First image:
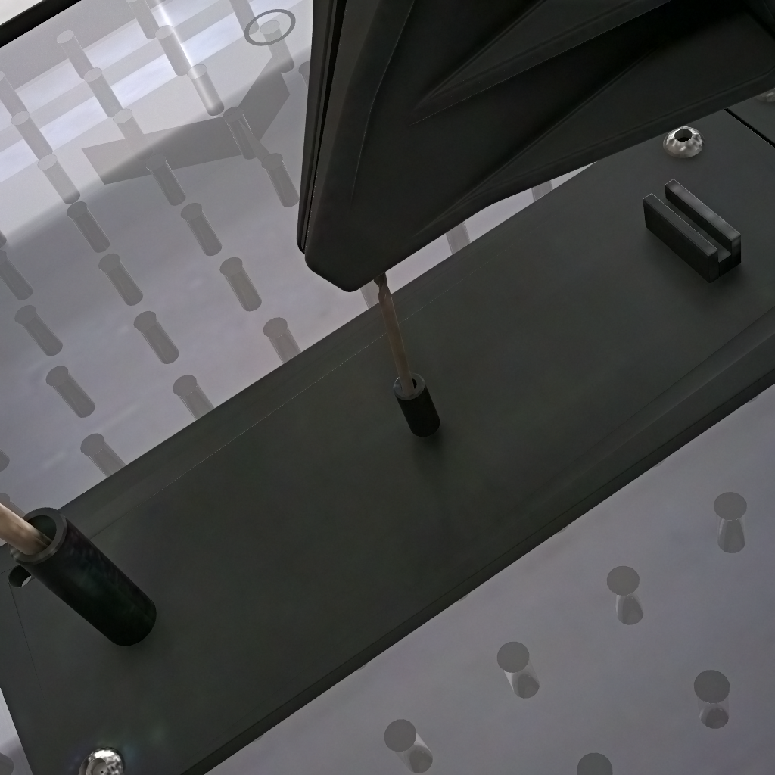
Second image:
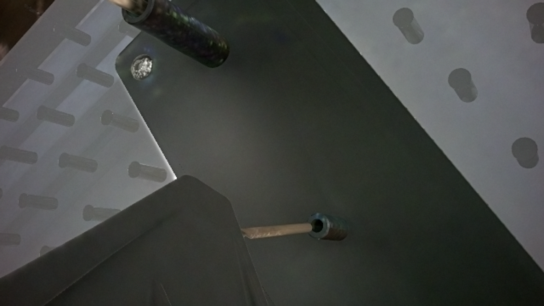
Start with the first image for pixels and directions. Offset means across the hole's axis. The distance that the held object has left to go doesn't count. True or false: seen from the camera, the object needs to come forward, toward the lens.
False
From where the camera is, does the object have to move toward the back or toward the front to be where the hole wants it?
back
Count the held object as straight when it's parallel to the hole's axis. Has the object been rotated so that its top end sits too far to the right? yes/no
yes
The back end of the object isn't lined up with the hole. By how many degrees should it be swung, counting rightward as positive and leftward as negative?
-5.3°
